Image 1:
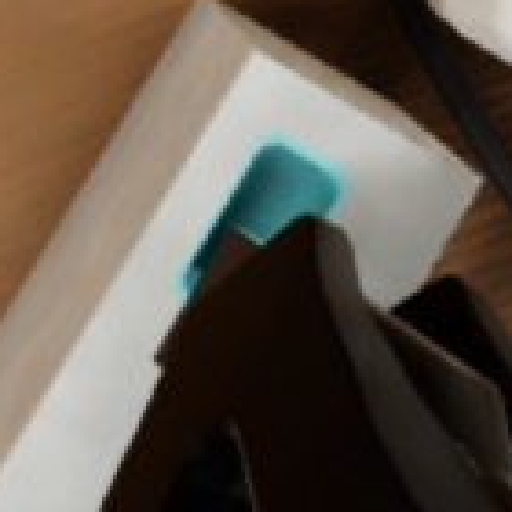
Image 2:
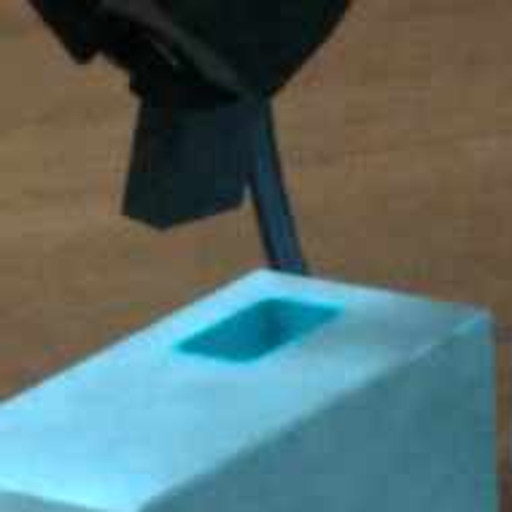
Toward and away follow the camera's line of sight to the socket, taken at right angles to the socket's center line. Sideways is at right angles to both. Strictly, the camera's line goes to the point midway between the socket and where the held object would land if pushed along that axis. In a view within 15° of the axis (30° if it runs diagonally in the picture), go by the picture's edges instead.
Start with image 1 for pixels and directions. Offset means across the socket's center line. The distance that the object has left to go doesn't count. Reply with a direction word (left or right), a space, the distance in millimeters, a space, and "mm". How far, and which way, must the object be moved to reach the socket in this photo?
right 6 mm
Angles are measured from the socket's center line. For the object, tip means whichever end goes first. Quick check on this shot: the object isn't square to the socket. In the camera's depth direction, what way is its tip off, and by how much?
Toward the camera, 6°
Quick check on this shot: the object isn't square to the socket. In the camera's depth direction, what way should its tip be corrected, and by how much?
Away from the camera, 6°
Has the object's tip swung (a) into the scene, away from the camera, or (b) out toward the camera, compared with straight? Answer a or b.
b
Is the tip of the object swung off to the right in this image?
No.
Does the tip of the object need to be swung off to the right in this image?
Yes.
